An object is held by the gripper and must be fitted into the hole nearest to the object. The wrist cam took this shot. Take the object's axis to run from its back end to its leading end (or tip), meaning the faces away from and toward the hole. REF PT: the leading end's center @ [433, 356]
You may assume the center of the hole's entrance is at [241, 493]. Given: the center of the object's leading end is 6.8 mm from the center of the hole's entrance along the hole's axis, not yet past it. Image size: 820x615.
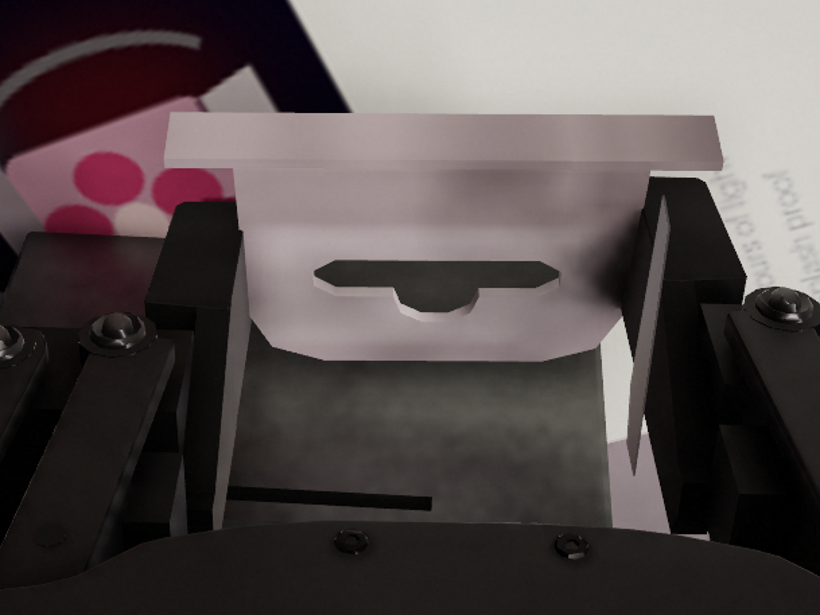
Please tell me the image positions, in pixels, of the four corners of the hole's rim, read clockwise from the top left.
[54, 476], [432, 496], [431, 511], [50, 490]
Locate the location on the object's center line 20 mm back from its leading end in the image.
[438, 232]
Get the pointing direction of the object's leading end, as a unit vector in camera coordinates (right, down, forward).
[0.00, 0.67, 0.74]
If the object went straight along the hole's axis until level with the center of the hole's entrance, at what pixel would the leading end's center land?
[431, 398]
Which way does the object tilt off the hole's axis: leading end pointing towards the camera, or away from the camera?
away
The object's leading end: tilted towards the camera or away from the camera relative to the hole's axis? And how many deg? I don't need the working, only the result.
7.2 degrees away
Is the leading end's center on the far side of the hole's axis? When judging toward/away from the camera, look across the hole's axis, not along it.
yes
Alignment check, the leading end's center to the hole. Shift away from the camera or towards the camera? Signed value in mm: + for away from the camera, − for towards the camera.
-13.4
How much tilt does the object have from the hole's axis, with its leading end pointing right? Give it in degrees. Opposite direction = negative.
+0.5
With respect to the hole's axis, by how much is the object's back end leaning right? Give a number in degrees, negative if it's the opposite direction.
-0.5
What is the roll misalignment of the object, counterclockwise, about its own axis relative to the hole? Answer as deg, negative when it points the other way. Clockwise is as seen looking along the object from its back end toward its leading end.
+3.5
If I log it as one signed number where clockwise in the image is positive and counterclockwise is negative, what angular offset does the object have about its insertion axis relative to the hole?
-3.5°
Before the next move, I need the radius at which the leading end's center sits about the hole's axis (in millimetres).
25.0
